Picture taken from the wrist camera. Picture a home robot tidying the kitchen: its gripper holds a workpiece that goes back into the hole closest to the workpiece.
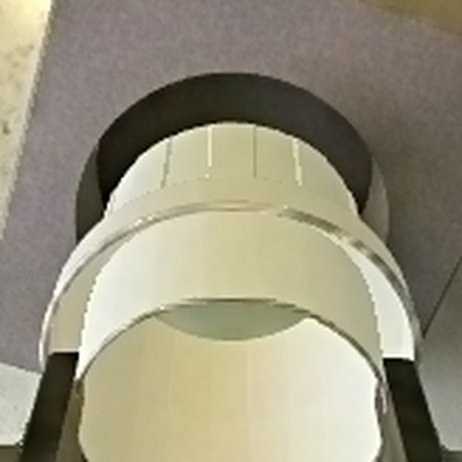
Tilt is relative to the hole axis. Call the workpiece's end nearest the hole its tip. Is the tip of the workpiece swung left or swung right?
It's swung left.

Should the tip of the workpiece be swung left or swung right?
It should be swung right.

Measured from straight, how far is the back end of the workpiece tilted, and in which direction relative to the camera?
7.7°, away from the camera

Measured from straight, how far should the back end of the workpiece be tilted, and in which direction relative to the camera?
7.7°, toward the camera

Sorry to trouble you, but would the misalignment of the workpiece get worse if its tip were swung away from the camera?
No
